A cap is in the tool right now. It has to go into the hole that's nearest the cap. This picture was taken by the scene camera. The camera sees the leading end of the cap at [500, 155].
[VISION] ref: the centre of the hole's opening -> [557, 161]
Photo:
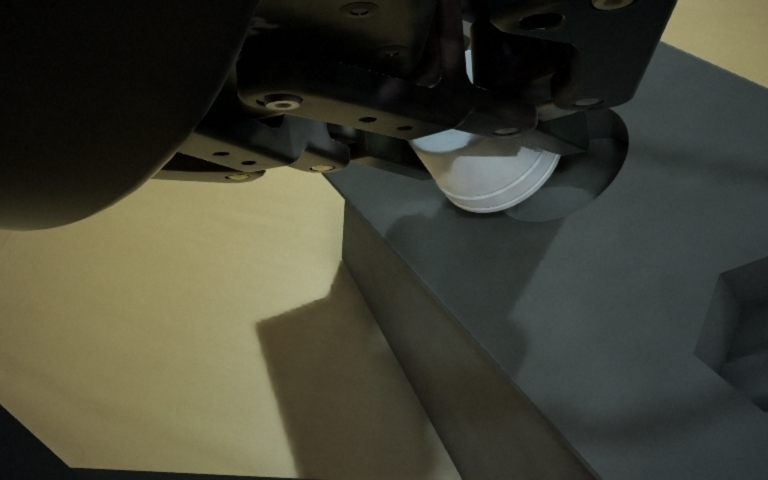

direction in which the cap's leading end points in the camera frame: [0.52, 0.48, 0.71]
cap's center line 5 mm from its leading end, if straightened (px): [490, 142]
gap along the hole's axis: 10 mm
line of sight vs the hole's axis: 48°
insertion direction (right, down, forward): [0.55, 0.55, 0.62]
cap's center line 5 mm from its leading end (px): [491, 144]
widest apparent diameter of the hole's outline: 151 px
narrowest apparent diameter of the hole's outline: 98 px
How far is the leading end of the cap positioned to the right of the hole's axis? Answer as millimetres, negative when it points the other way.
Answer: -10
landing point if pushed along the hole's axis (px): [519, 179]
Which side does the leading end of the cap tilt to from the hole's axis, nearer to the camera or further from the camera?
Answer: further
